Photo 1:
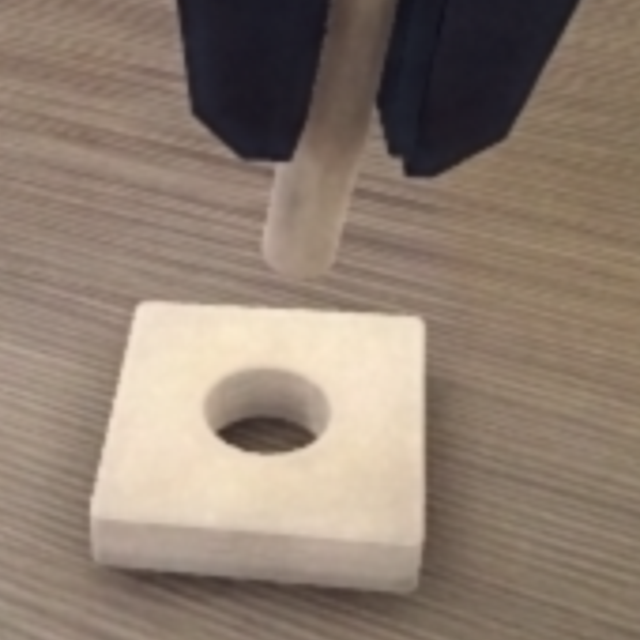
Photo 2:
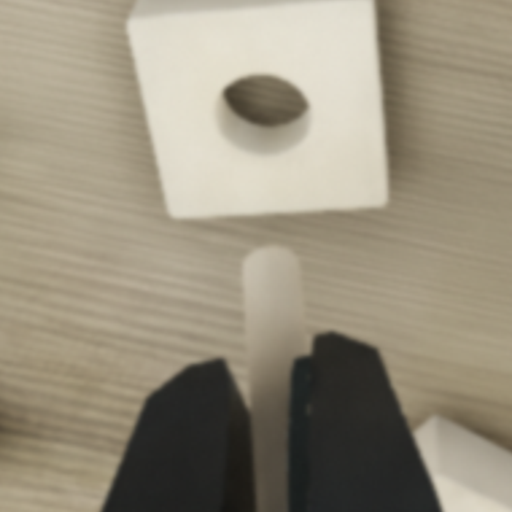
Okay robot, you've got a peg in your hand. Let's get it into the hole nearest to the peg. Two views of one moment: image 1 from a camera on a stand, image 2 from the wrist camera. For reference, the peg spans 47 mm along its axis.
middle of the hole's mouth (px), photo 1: (267,407)
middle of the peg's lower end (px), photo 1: (297,254)
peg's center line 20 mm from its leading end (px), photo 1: (324,136)
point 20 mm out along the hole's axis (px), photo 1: (271,296)
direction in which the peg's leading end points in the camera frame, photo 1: [-0.02, 0.62, 0.78]
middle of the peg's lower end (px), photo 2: (270,261)
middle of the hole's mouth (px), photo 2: (263,117)
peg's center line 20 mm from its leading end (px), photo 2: (279,370)
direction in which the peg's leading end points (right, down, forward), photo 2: [-0.08, -0.66, 0.75]
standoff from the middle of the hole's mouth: 32.2 mm
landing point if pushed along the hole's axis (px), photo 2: (285,145)
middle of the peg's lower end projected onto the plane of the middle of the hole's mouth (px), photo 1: (288,441)

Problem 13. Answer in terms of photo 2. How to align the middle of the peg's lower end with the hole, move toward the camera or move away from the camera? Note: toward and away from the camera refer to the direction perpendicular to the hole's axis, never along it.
toward

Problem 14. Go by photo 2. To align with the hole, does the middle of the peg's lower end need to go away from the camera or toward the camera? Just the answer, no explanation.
toward

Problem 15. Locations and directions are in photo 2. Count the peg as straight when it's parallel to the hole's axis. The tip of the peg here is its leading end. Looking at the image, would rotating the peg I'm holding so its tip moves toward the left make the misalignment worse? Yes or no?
Yes

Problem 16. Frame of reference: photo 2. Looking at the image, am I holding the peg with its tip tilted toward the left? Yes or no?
Yes

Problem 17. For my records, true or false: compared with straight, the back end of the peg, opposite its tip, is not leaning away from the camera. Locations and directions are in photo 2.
False

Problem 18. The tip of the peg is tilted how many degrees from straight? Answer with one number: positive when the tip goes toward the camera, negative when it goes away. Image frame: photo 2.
+9°
